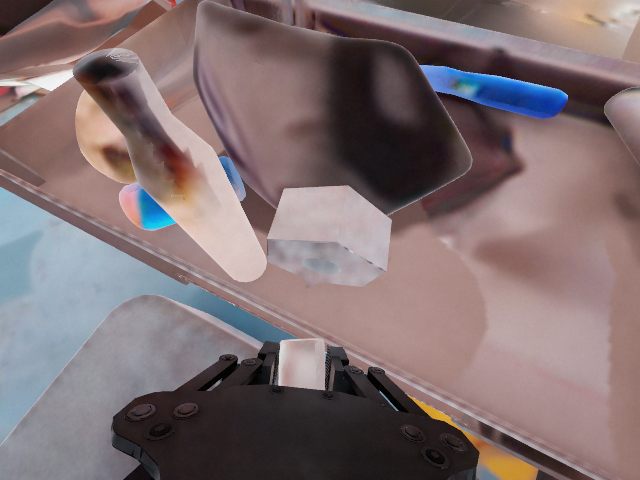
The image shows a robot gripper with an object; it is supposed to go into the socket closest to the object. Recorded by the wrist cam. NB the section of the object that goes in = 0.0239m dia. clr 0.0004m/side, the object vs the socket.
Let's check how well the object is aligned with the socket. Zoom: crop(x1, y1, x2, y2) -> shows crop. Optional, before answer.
crop(180, 250, 390, 460)
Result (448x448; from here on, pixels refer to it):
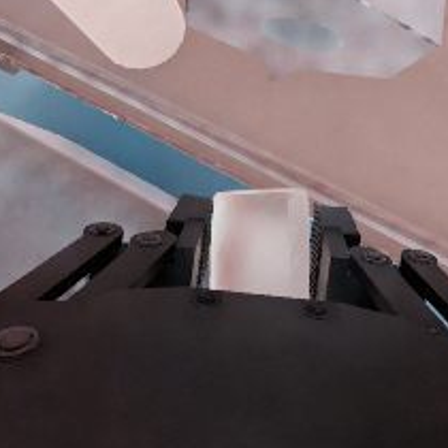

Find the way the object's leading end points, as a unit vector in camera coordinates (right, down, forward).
[-0.03, -0.94, 0.33]

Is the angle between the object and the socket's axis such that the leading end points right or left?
Left

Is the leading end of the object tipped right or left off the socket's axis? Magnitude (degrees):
14° left

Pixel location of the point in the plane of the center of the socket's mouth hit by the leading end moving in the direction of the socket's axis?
(294, 37)

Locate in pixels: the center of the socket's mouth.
(300, 35)

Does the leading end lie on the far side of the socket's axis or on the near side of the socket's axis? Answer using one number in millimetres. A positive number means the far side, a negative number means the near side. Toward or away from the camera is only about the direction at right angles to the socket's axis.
2.3

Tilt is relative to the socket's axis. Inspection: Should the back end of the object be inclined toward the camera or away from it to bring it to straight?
The back end should be inclined 5° toward the camera.

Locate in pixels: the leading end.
(259, 191)

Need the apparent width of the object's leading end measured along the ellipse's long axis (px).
95

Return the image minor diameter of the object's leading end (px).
5

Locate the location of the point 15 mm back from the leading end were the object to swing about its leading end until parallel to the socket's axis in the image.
(244, 257)

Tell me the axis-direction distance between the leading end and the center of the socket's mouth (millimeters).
41.9

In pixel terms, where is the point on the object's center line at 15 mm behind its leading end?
(260, 257)

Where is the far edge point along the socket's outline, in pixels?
(297, 48)
